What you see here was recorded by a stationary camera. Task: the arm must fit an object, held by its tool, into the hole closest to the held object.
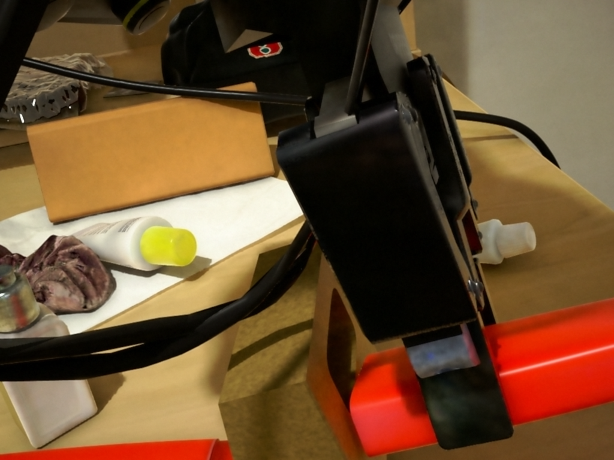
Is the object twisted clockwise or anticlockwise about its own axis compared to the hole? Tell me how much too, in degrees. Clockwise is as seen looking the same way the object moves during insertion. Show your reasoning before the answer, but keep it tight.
Across its leading end, its midline runs from (358, 374) to (379, 430)
Matched to the hole, that would run from (357, 379) to (380, 424)
So it's rolled about 17° clockwise
Final answer: Clockwise, 17°

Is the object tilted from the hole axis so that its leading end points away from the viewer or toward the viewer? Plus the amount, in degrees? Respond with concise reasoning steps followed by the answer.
If it were straight, the object would be seen about 76° from end-on
It's seen about 73° from end-on
Its rear end leans 76 - 73 = 3° toward the viewer, so its leading end points away from the viewer
Final answer: Away, 3°

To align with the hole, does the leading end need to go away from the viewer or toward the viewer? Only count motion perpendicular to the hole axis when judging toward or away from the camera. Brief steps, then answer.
Leading end at (369, 402), hole at (342, 347)
Gap along the axis ≈ 2.7 mm
Pushed straight in, it lands at (361, 404)
Its miss has a component of 3.3 px away from the viewer
Scale that way ≈ 0.77 px/mm
Offset = 3.3 / 0.77 = 4.3 mm
Final answer: Toward

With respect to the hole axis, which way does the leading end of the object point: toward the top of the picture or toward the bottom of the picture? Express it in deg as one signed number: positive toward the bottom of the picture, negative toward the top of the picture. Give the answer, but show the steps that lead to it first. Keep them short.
Leading end at (369, 402)
50 mm back along its center line: (522, 367)
If it were straight, that would be at (522, 364)
The difference has a component of 2.1 px toward the bottom of the picture
At about 3.37 px/mm, that's 2.1 / 3.37 = 0.6 mm
Its rear end leans asin(0.6 / 50) = 1° that way, so its leading end points toward the top of the picture
Final answer: -1
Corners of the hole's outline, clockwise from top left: (332, 280), (357, 332), (353, 422), (324, 365)
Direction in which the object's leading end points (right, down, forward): [-0.91, 0.29, 0.31]
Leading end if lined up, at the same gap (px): (350, 344)
